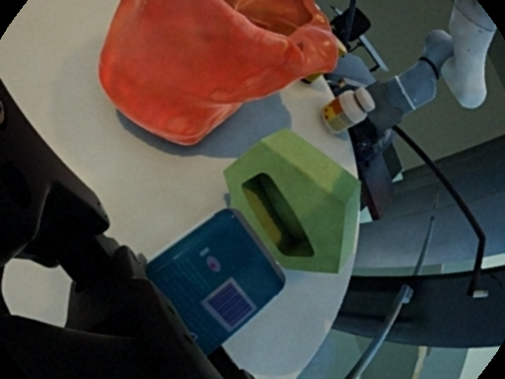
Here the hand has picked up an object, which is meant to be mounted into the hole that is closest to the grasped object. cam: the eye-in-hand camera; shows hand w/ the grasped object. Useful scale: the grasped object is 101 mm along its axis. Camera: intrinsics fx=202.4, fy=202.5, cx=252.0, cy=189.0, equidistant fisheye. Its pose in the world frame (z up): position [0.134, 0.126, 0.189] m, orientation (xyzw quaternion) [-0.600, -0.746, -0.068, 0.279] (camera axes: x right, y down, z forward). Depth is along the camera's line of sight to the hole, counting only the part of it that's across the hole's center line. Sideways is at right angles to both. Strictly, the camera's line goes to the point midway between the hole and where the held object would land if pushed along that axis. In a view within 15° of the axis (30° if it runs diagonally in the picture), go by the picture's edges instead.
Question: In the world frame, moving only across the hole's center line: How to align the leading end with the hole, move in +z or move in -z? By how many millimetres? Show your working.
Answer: Move down in the image ≈ -2.6 mm, along [0.67, 0.67, 0.32]
Move away from the camera ≈ 3.4 mm, along [0.23, 0.23, -0.95]
z: -2.6 × 0.32 + 3.4 × -0.95 = -4.1 mm
Final answer: -z, 4.1 mm
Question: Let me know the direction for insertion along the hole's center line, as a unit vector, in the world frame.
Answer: [-0.71, 0.70, 0.00]
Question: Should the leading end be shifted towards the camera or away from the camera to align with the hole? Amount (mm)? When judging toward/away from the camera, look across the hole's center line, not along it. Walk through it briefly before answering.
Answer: Leading end at [254, 244], hole at [275, 219]
Gap along the axis ≈ 25.4 mm
Pushed straight in, it lands at [280, 220]
Its miss has a component of 2.8 px towards the camera
Scale that way ≈ 0.83 px/mm
Offset = 2.8 / 0.83 = 3.4 mm
Final answer: away, 3.4 mm
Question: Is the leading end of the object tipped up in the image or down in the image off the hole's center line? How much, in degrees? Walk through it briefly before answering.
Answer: Leading end at [254, 244]
50 mm back along its center line: [187, 298]
If it were straight, that would be at [187, 299]
The difference has a component of 0.0 px up in the image
At about 1.89 px/mm, that's 0.0 / 1.89 = 0.0 mm
Its tail end leans asin(0.0 / 50) = 0° that way
Final answer: 0 degrees
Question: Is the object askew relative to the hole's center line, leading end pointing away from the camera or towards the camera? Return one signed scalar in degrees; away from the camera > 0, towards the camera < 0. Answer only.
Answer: -6
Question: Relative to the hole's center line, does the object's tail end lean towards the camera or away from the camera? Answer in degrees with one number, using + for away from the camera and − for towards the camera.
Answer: 6
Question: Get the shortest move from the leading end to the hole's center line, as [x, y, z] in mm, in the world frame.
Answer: [-1.0, -1.0, -4.1]
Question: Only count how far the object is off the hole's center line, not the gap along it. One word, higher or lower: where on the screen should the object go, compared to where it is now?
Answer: higher
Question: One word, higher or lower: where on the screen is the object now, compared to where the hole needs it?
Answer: lower
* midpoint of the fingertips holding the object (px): [165, 307]
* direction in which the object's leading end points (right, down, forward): [0.72, -0.52, 0.46]
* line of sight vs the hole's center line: 57 degrees
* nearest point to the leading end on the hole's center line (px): [249, 242]
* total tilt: 6 degrees
